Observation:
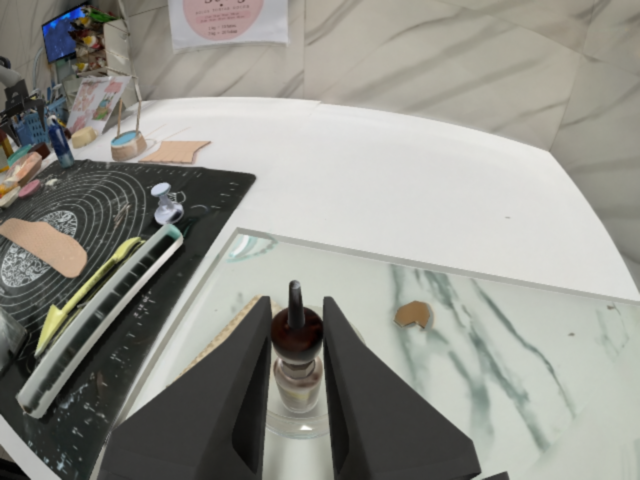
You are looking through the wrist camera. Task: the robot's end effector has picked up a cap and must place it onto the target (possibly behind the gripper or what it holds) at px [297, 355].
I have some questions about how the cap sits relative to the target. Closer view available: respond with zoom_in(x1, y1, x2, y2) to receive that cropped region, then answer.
zoom_in(220, 230, 400, 410)
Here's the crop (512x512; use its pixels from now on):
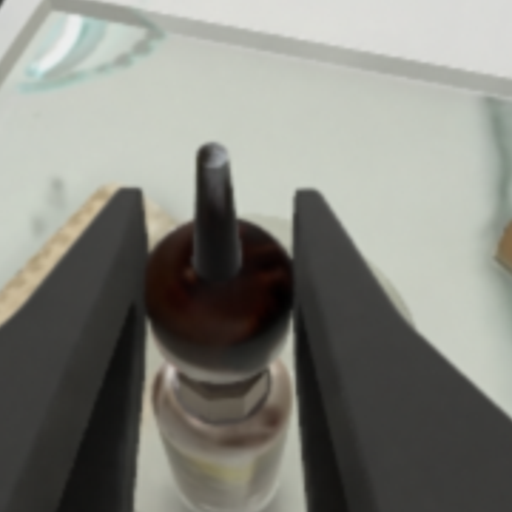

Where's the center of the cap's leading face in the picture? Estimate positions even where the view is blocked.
(220, 322)

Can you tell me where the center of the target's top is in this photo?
(220, 357)

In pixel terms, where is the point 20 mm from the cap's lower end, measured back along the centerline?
(217, 257)

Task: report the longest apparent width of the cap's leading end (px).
140

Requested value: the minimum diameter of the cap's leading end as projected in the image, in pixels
123

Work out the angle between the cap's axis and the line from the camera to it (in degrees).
24

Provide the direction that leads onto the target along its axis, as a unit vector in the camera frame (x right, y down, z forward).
[-0.04, 0.71, 0.70]

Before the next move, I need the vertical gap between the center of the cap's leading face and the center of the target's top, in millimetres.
17

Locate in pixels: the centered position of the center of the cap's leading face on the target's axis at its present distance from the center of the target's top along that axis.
(217, 313)

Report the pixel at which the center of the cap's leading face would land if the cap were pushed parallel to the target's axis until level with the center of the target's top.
(223, 366)

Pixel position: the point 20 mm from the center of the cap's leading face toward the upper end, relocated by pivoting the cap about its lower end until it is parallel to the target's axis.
(216, 255)

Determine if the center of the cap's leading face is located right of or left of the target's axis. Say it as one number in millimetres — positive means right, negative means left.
0
